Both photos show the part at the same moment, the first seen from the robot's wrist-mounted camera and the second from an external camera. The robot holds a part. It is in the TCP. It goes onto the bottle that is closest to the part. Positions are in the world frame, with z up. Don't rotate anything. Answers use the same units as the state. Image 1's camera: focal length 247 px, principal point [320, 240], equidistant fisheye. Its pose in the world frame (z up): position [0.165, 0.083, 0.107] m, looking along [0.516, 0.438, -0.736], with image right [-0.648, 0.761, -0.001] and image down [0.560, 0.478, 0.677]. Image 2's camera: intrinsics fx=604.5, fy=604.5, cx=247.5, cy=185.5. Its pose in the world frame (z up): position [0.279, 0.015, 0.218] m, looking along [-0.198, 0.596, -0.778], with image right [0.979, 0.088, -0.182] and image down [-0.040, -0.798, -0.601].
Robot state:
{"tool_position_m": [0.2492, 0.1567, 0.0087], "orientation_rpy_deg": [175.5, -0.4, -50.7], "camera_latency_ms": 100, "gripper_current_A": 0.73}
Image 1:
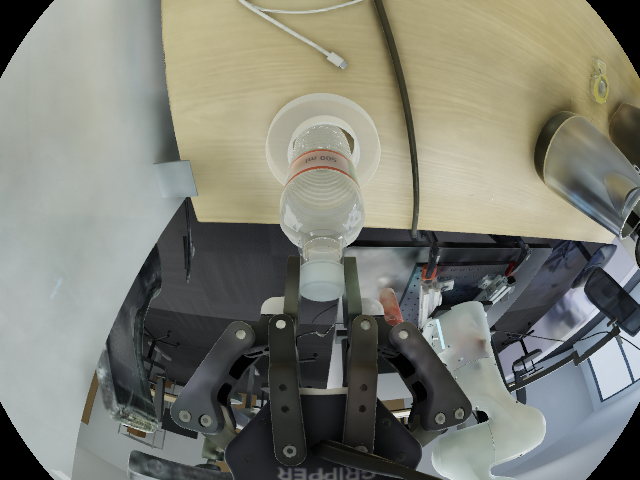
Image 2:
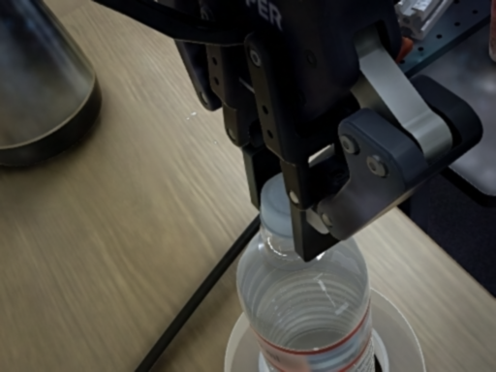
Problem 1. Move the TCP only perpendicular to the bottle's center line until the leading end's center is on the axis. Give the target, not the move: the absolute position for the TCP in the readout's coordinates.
[0.2464, 0.1546, 0.0087]
